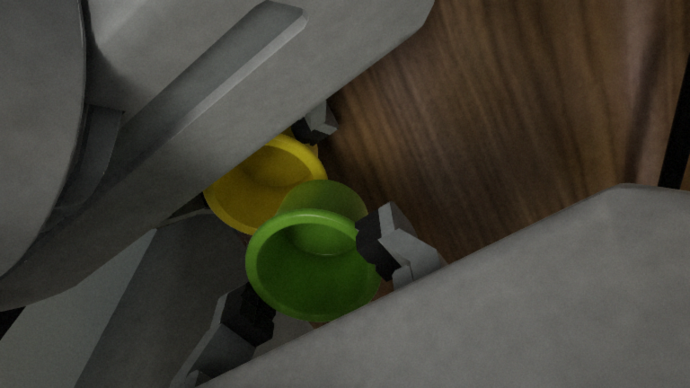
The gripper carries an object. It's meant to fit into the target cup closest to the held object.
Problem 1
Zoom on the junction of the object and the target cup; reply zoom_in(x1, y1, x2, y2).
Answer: zoom_in(110, 8, 490, 388)
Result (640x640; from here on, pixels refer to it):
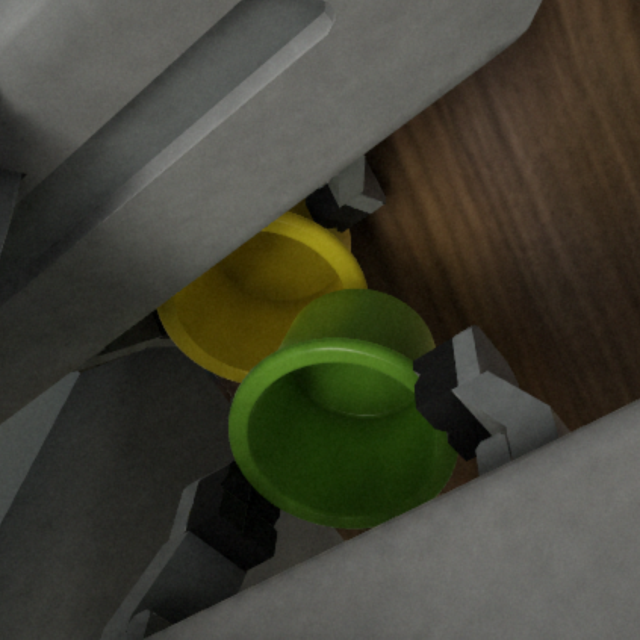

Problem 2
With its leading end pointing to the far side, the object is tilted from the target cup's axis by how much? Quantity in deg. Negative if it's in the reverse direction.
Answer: 6.4

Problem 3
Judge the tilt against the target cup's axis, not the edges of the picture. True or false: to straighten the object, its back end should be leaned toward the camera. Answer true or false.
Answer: false

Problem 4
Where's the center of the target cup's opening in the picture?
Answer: (261, 308)

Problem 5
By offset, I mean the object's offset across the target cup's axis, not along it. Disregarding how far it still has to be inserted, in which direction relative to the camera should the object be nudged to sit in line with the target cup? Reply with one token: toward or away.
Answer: toward

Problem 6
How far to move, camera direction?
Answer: 7.4 mm toward the camera.

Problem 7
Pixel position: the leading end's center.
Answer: (360, 355)

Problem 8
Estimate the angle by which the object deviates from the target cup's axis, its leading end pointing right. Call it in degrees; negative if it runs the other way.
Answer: 5.4

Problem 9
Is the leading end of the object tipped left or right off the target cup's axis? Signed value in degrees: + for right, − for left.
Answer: 5.4

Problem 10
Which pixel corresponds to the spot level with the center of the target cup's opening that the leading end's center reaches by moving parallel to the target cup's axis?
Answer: (361, 345)

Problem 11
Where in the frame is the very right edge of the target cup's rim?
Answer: (348, 320)

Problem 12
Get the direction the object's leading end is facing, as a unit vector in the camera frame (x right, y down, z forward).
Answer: [0.07, -0.47, 0.88]

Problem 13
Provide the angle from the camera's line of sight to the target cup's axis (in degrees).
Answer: 36.1 degrees

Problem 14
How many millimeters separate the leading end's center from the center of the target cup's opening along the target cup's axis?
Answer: 4.3 mm

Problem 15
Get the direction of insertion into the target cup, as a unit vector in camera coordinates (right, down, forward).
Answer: [-0.01, -0.58, 0.82]

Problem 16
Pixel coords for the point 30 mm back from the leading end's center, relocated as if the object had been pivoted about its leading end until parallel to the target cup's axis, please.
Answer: (356, 437)

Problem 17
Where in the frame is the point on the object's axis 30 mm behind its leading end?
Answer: (346, 424)
